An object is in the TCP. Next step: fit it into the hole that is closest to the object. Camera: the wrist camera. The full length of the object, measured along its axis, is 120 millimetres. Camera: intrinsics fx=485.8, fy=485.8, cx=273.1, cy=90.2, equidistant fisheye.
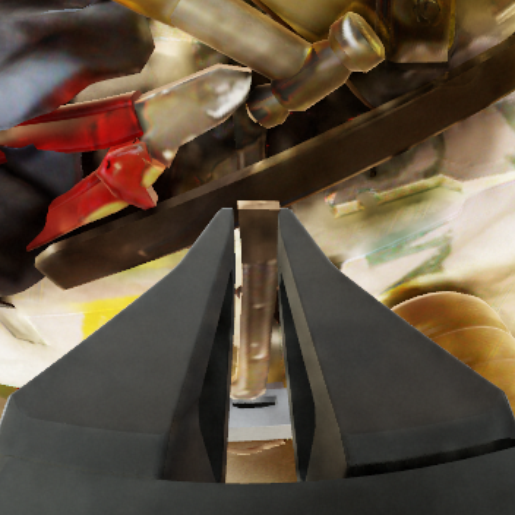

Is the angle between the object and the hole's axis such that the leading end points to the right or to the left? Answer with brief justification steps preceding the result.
Leading end at (243, 397)
50 mm back along its center line: (245, 346)
If it were straight, that would be at (247, 358)
The difference has a component of 4.0 px to the left
At about 3.06 px/mm, that's 4.0 / 3.06 = 1.3 mm
Its back end leans asin(1.3 / 50) = 1° that way, so its leading end points to the right
So: right
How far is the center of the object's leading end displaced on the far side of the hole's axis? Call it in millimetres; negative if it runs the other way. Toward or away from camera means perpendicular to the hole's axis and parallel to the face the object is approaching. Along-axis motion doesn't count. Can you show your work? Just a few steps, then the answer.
Leading end at (243, 397), hole at (255, 402)
Gap along the axis ≈ 7.3 mm
Pushed straight in, it lands at (243, 401)
Its miss has a component of 1.1 px nearer to the camera
Scale that way ≈ 2.13 px/mm
Offset = 1.1 / 2.13 = 0.5 mm
So: -0.5
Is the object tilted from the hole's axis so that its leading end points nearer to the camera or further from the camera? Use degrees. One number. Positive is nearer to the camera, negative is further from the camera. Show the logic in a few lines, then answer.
If it were straight, the object would be seen about 15° from end-on
It's seen about 21° from end-on
Its back end leans 21 - 15 = 6° further from the camera, so its leading end points nearer to the camera
So: 6
